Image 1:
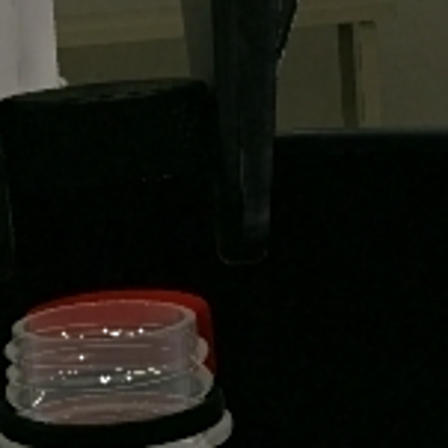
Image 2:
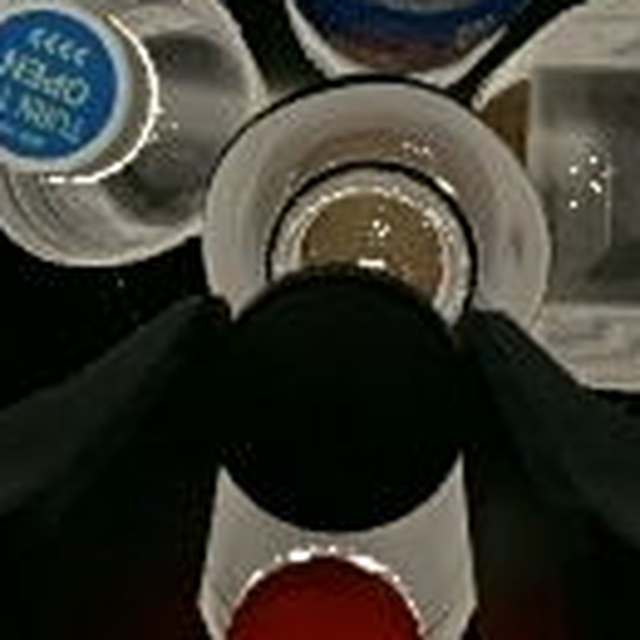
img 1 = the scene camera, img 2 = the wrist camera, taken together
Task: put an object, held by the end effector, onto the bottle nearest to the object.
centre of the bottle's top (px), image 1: x=103, y=319
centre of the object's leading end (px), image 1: x=108, y=171
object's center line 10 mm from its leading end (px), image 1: x=101, y=100
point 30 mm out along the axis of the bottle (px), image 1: x=85, y=98
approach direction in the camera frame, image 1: [0.10, 0.98, 0.16]
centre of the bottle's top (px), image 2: x=369, y=273
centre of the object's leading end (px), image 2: x=339, y=386
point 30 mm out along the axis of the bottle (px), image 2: x=366, y=296
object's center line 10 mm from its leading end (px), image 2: x=336, y=404
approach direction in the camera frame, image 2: [0.07, -0.06, 1.00]
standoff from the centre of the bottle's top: 18 mm
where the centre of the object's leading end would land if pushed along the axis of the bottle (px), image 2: x=344, y=361
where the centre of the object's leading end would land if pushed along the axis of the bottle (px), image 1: x=118, y=299
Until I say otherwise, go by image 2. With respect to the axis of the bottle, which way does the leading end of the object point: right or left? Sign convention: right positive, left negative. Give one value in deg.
-0.4
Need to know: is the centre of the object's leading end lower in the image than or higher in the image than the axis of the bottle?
lower
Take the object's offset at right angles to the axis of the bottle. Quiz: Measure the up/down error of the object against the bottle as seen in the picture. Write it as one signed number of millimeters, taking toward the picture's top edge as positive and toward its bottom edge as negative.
-12 mm
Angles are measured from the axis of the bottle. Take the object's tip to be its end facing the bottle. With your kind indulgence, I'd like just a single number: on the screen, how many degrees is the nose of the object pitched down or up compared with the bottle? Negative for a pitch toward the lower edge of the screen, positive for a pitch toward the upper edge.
+1.5°
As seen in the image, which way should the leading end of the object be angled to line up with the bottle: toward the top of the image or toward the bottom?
bottom
